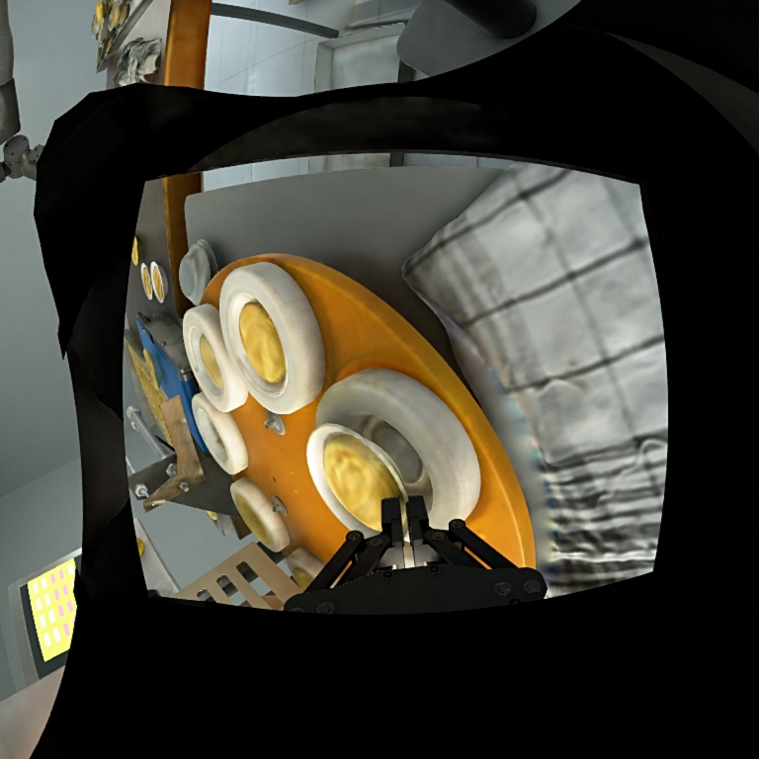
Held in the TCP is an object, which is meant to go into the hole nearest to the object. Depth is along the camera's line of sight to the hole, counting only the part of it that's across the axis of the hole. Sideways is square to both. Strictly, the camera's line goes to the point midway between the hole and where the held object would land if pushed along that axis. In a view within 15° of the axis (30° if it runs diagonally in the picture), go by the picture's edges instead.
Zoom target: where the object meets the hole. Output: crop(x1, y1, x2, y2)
crop(300, 340, 520, 560)
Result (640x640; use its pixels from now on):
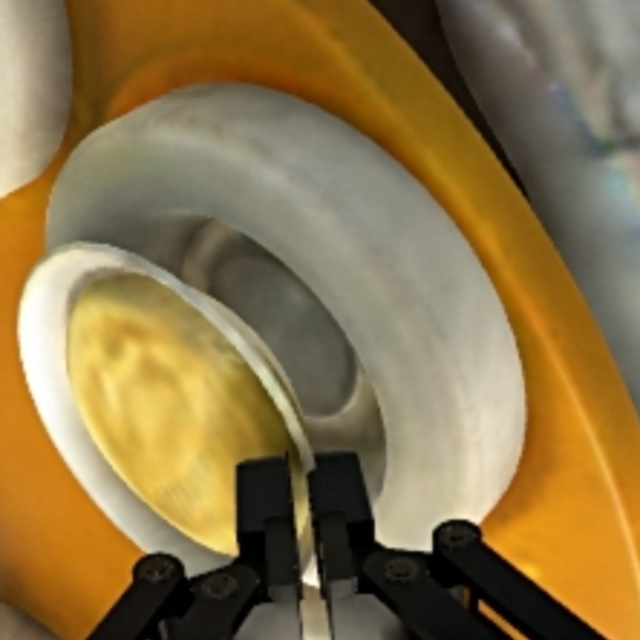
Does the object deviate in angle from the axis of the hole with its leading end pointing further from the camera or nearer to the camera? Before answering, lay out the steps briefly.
Leading end at (208,393)
10 mm back along its center line: (171,420)
If it were straight, that would be at (171,421)
The difference has a component of 0.9 px nearer to the camera
At about 2.68 px/mm, that's 0.9 / 2.68 = 0.3 mm
Its rear end leans asin(0.3 / 10) = 2° that way, so its leading end points further from the camera
Answer: Further
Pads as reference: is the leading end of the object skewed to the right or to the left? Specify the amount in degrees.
Right, 43°
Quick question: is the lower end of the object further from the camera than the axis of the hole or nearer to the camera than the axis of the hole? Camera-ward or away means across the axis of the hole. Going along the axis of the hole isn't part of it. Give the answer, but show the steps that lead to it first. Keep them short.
Leading end at (208,393), hole at (229,381)
Gap along the axis ≈ 2.4 mm
Pushed straight in, it lands at (217,387)
Its miss has a component of 13.4 px further from the camera
Scale that way ≈ 2.89 px/mm
Offset = 13.4 / 2.89 = 4.6 mm
Answer: Further
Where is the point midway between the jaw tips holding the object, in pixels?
(296,461)
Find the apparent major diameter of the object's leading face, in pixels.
261 px
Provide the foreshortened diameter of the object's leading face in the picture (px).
146 px
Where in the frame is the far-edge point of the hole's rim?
(157,435)
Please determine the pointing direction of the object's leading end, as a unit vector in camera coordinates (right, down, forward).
[0.65, -0.34, 0.68]
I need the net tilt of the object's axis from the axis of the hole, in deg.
2°
